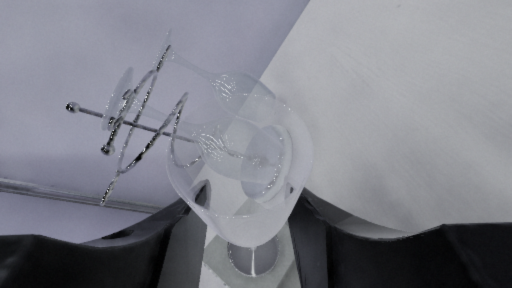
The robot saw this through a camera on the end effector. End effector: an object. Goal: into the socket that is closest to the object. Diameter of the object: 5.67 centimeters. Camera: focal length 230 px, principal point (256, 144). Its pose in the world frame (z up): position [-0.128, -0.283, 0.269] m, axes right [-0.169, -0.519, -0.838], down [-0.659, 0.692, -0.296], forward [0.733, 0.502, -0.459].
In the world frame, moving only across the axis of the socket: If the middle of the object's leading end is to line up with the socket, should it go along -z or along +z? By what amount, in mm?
0 mm
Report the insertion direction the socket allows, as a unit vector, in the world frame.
[0.18, 0.85, -0.49]
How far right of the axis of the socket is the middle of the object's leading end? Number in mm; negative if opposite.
0
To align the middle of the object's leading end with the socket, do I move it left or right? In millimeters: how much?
0 mm
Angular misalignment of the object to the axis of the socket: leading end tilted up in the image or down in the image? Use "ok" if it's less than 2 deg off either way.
up
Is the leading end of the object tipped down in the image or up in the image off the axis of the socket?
up
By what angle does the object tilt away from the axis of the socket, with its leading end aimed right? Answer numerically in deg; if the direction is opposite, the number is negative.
4
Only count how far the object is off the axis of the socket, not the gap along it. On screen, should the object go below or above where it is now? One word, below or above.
above
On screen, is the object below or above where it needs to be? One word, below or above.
below
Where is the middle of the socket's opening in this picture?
(253, 245)
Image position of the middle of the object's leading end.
(253, 248)
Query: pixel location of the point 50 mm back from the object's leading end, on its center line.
(252, 237)
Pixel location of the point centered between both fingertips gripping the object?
(247, 176)
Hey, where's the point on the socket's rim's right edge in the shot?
(279, 246)
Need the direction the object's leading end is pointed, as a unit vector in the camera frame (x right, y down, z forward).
[0.02, 0.56, 0.83]
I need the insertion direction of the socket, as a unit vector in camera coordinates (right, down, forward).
[-0.06, 0.61, 0.79]
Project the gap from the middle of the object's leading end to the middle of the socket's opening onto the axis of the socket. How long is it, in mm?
Unclear from nearly end-on: about 0 to 18 mm. A side view would settle it.
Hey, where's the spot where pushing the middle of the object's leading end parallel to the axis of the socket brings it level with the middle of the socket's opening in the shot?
(253, 249)
